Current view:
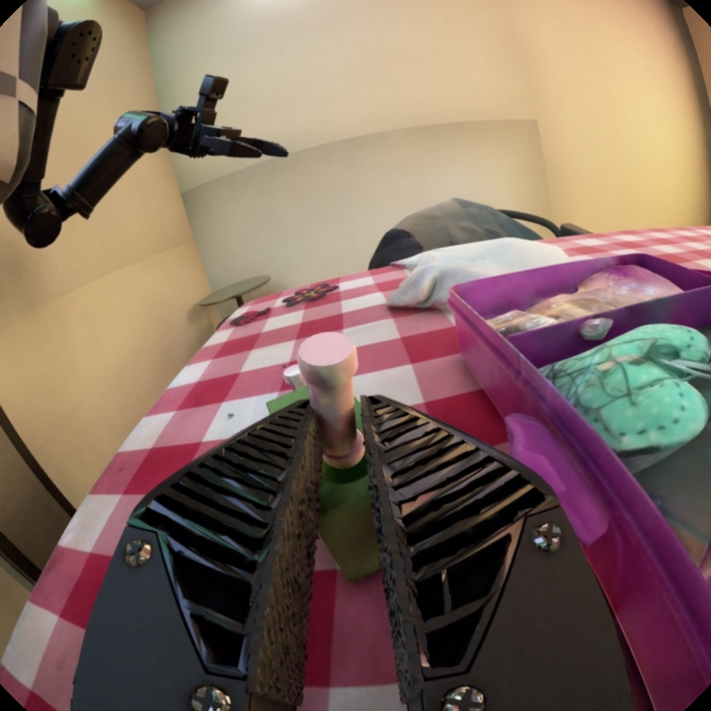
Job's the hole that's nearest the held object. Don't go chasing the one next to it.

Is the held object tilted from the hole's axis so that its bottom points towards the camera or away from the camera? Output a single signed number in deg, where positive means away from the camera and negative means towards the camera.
15.4
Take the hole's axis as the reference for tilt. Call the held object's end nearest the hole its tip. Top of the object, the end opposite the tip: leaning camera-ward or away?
Camera-ward
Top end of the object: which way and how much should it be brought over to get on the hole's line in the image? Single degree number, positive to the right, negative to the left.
-5.7°
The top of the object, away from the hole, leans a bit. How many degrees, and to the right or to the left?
5.7° to the right
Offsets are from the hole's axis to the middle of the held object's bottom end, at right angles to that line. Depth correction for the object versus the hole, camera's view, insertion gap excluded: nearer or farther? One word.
nearer
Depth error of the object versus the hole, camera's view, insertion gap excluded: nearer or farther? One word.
farther
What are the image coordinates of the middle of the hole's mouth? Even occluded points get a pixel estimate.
[347, 460]
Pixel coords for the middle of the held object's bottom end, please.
[343, 452]
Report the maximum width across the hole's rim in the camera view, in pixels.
62
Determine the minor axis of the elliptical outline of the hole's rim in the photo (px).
41
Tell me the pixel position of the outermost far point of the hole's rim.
[340, 442]
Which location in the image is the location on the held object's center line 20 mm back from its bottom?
[336, 408]
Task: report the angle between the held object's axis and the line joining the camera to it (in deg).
33.7
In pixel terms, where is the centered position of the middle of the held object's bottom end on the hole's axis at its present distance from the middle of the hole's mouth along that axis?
[345, 456]
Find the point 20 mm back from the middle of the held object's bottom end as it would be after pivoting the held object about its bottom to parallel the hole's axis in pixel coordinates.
[324, 397]
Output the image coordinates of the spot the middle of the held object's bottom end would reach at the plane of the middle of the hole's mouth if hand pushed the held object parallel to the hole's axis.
[345, 457]
